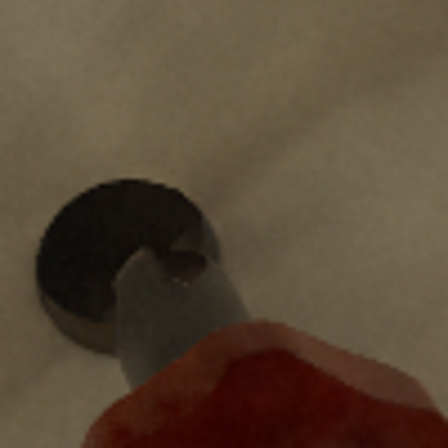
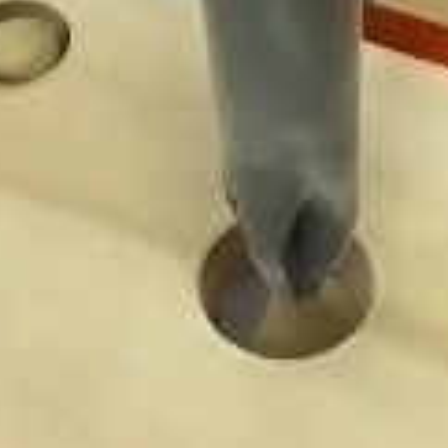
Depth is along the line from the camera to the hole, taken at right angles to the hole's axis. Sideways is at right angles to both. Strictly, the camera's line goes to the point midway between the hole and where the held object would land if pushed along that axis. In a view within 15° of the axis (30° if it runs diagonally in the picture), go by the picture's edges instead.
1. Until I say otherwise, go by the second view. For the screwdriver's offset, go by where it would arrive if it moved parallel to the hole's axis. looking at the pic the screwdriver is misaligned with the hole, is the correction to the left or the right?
to the left

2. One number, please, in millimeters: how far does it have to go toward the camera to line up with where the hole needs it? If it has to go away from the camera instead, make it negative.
-1.4 mm
